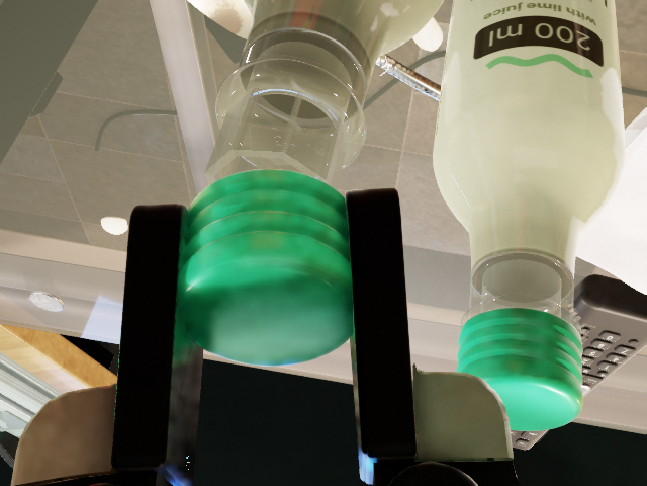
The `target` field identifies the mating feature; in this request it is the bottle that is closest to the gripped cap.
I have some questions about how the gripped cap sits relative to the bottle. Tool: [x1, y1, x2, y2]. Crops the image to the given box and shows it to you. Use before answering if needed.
[130, 80, 450, 400]
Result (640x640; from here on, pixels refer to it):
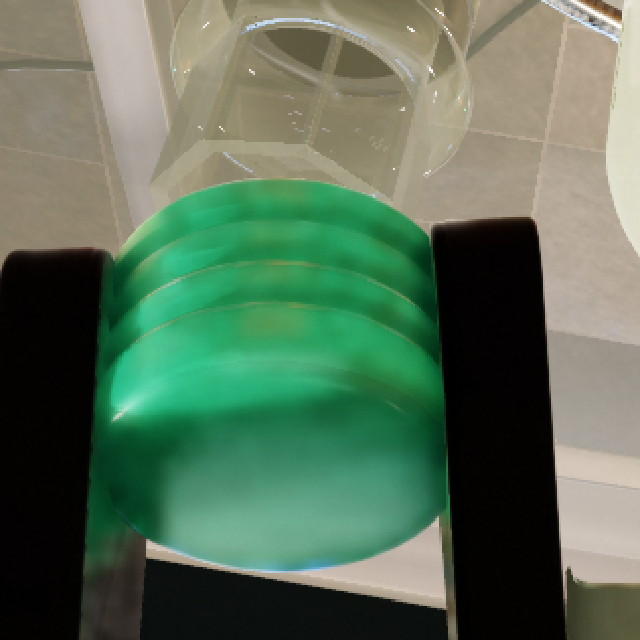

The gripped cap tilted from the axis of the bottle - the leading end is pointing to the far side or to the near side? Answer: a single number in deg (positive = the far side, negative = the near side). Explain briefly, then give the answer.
If it were straight, the gripped cap would be seen about 55° from end-on
It's seen about 48° from end-on
Its tail end leans 55 - 48 = 7° to the near side, so its leading end points to the far side
Answer: 7

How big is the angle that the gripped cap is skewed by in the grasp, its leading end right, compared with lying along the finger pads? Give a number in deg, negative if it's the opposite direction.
2
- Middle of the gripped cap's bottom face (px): (284, 296)
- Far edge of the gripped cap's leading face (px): (256, 401)
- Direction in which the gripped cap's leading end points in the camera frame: [-0.02, -0.76, 0.65]
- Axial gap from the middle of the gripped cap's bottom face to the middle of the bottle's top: 6.4 mm
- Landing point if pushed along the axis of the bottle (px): (302, 232)
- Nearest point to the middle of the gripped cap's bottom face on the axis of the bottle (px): (258, 292)
